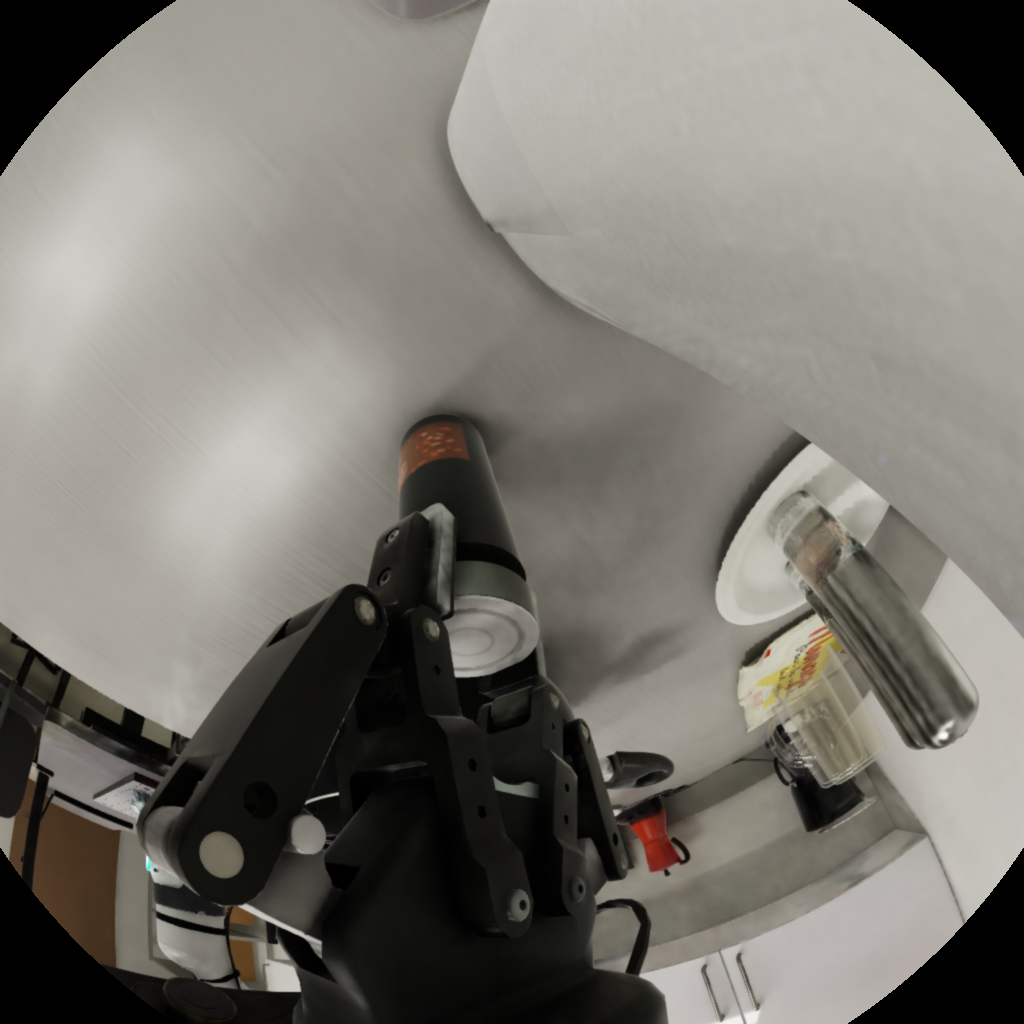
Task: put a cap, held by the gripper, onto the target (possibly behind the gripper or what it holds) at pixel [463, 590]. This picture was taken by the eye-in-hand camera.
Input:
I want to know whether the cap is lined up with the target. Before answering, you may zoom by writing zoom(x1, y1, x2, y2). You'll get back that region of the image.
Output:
zoom(350, 450, 600, 700)
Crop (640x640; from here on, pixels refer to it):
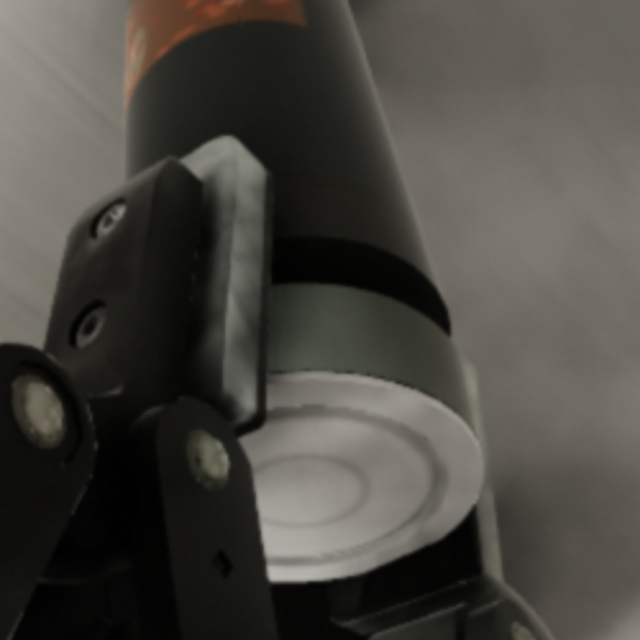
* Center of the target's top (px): (290, 360)
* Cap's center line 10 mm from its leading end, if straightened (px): (309, 471)
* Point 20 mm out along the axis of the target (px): (314, 493)
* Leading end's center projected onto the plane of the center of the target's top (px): (289, 361)
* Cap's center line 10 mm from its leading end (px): (301, 472)

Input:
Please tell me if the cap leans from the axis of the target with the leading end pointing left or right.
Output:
Right

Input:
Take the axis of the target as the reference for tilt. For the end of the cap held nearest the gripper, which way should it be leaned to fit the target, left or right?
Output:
right

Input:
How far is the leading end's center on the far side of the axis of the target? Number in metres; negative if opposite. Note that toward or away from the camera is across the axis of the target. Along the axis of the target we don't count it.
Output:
0.0002

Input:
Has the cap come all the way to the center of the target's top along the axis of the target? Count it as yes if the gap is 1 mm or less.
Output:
No
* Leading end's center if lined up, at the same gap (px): (297, 402)
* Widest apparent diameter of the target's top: 328 px
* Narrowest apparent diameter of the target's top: 218 px
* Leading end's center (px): (297, 403)
